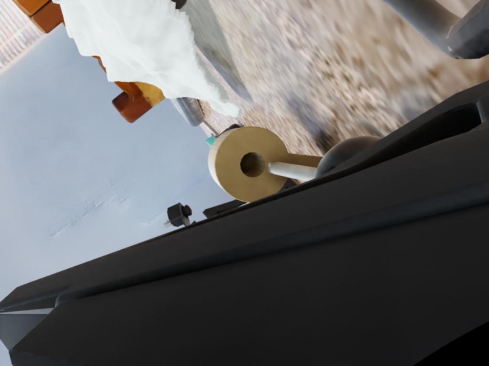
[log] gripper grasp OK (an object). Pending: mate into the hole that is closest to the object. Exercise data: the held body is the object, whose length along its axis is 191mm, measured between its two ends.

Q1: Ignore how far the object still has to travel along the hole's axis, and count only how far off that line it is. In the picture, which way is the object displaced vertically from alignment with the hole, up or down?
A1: Down
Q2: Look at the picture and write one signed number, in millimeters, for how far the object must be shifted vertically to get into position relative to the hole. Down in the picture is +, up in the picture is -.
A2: -0.8 mm
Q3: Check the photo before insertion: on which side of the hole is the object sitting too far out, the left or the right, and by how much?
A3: The right, 6.6 mm
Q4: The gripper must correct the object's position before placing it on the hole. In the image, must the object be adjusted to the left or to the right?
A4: To the left
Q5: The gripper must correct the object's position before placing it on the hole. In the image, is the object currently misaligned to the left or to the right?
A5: To the right
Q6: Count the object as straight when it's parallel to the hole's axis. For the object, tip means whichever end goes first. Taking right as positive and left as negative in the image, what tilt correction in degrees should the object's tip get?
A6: 6°
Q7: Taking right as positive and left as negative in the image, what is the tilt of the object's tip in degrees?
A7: -6°
